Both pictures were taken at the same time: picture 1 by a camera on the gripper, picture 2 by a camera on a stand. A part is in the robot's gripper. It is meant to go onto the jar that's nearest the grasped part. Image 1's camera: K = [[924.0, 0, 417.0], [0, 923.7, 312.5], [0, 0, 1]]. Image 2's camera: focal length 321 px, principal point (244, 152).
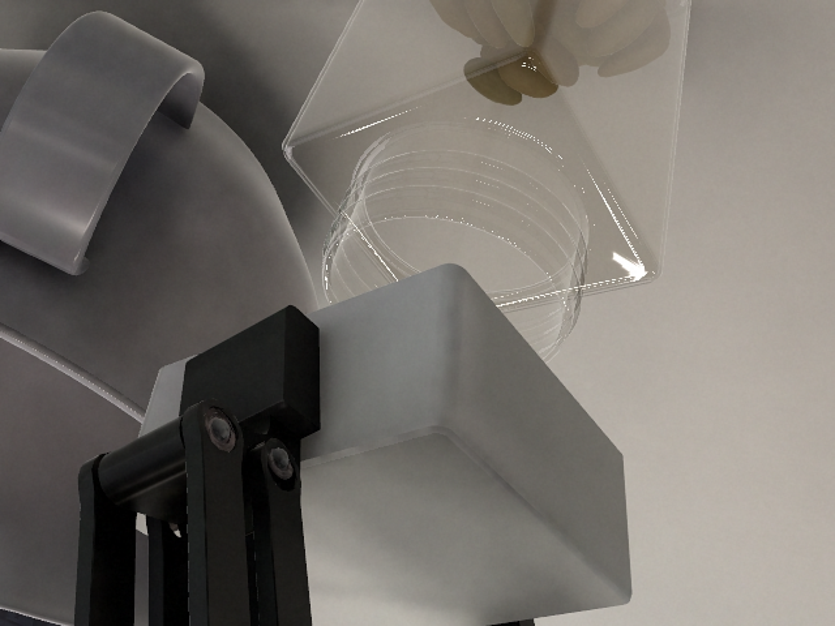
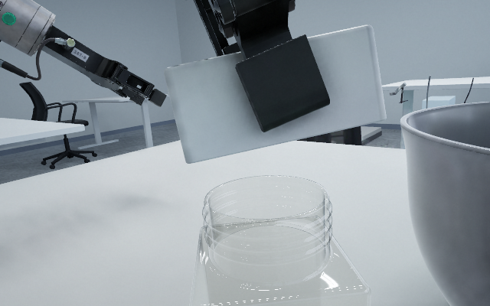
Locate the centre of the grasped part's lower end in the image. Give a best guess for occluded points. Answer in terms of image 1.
(397, 415)
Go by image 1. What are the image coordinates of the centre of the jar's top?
(443, 306)
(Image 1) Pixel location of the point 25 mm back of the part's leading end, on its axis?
(381, 556)
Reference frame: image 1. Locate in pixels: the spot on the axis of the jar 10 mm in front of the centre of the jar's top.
(429, 349)
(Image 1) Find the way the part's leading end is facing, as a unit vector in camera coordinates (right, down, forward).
[0.08, -0.77, 0.63]
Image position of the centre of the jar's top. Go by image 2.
(265, 193)
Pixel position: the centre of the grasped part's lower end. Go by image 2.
(273, 133)
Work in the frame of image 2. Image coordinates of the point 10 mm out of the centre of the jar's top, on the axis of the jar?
(264, 167)
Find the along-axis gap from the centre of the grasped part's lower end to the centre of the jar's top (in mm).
22.0 mm
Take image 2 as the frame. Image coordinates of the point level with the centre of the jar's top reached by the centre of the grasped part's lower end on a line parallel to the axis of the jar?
(275, 191)
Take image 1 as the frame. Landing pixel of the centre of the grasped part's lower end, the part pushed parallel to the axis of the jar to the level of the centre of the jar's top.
(428, 316)
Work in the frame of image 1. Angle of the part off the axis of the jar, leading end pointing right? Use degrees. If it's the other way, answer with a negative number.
-9
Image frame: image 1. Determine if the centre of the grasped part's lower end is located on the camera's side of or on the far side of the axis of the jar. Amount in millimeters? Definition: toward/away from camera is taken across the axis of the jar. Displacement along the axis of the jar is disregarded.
Far side, 4.0 mm
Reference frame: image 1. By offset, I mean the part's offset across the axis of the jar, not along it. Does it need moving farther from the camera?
No.
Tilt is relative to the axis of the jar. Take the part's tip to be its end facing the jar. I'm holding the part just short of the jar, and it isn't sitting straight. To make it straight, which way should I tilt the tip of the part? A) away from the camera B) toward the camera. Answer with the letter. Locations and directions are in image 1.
B
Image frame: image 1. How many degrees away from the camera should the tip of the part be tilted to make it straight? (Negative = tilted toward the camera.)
-2°
